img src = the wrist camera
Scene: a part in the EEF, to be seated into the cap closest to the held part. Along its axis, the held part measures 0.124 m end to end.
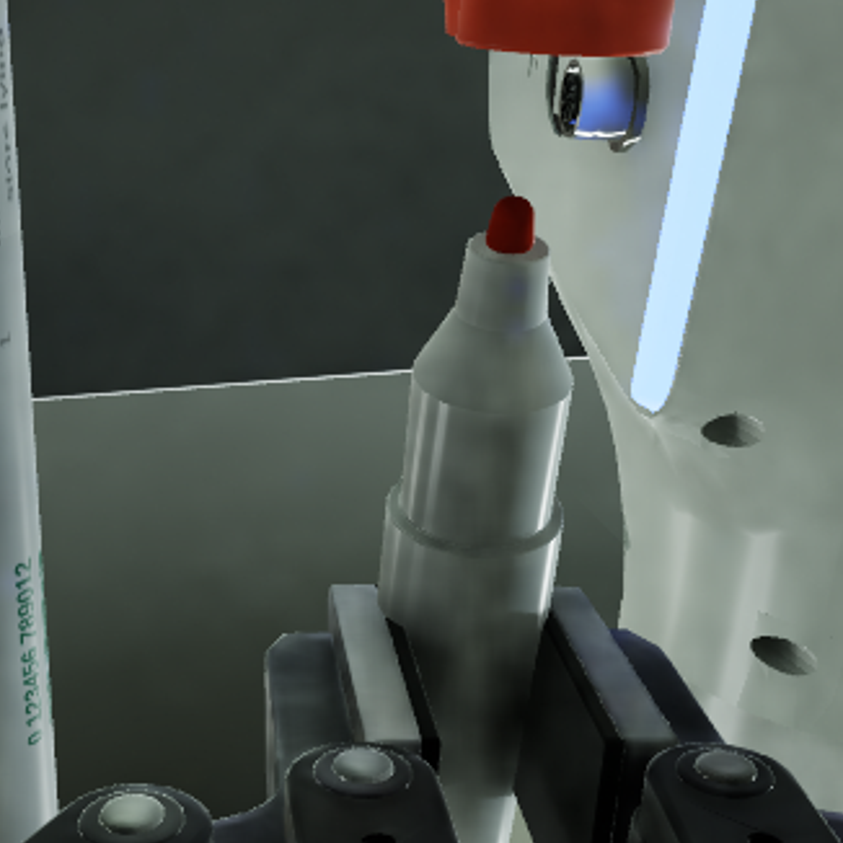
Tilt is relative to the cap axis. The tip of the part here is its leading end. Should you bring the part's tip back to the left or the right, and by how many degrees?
The left, 3°
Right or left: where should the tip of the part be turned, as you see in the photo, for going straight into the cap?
left
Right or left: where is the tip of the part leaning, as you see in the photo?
right
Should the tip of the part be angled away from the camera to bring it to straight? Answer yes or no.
yes
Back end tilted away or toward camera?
away
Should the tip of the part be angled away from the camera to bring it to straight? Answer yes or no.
yes
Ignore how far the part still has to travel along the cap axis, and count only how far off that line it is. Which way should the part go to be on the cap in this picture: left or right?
right
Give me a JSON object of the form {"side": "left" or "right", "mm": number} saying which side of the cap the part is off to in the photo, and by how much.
{"side": "left", "mm": 2.4}
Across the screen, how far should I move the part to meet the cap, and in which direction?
2.4 mm to the right
